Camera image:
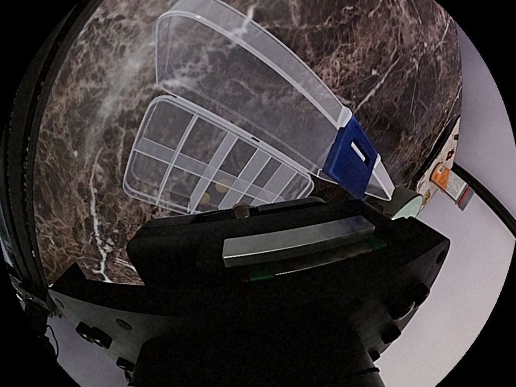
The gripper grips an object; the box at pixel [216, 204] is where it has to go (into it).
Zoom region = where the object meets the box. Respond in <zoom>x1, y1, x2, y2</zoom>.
<zoom>200, 130, 350, 280</zoom>
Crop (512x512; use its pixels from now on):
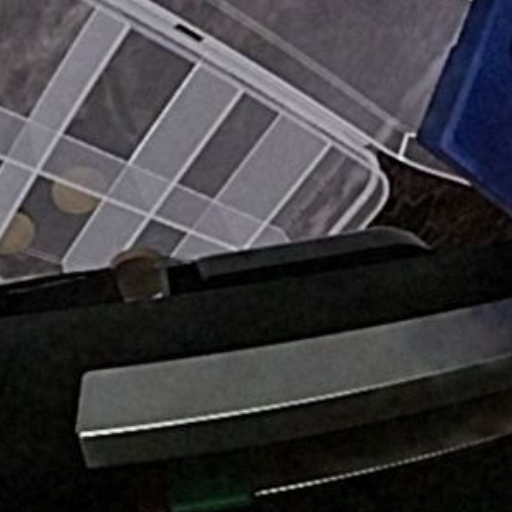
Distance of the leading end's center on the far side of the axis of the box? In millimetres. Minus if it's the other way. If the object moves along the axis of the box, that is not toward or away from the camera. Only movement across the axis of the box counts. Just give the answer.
5.3
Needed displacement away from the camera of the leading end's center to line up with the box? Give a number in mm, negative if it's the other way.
-5.3
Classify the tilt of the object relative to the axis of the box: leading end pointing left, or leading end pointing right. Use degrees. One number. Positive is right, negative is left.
10
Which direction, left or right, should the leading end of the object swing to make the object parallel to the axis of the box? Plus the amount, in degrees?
Left, 10°
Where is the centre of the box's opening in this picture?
[57, 254]
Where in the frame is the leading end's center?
[138, 264]
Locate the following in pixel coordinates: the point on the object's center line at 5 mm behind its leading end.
[140, 281]
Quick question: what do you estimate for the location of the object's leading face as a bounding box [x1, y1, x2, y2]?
[108, 241, 167, 284]
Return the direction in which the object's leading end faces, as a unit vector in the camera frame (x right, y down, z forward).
[-0.14, -0.63, 0.77]
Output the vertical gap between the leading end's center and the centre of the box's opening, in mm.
3.5 mm
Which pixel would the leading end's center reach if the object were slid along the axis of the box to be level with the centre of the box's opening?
[134, 252]
